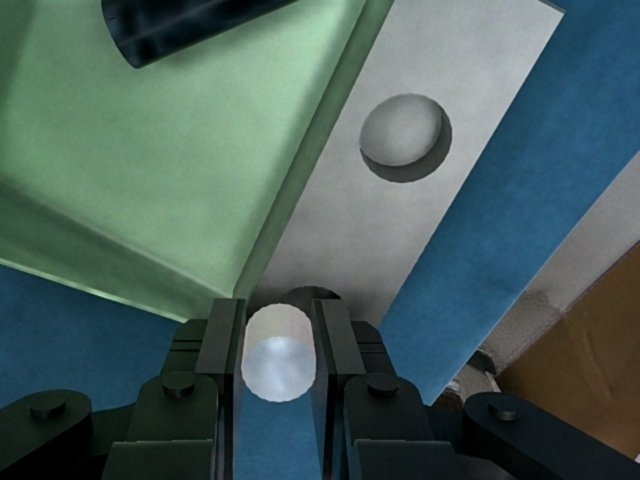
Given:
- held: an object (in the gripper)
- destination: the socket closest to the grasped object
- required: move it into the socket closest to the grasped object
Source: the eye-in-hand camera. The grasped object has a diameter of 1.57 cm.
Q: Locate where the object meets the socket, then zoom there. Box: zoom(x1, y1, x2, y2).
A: zoom(200, 210, 410, 420)
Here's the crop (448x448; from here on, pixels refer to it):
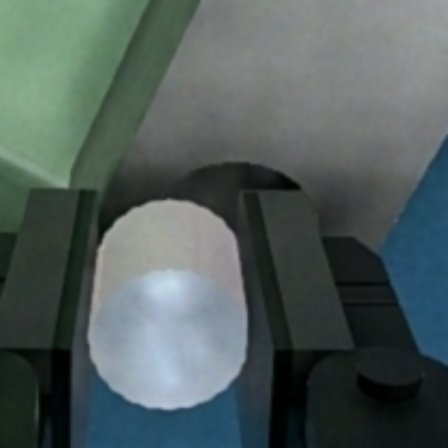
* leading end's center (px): x=169, y=265
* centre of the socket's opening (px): x=232, y=235
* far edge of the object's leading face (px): x=173, y=331
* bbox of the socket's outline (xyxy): [145, 161, 319, 305]
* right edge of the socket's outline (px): x=319, y=231
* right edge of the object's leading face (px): x=243, y=262
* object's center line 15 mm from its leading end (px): x=169, y=334
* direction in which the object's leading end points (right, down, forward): [-0.06, -0.31, 0.95]
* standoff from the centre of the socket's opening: 5.6 mm
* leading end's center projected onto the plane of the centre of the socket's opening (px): x=169, y=235
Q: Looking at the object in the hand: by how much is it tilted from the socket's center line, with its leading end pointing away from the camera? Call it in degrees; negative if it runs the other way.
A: 10
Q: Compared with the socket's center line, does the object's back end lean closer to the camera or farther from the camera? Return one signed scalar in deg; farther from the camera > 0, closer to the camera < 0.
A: -10
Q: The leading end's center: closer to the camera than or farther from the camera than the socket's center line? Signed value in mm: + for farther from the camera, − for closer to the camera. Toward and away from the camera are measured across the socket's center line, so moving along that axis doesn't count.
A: -0.4
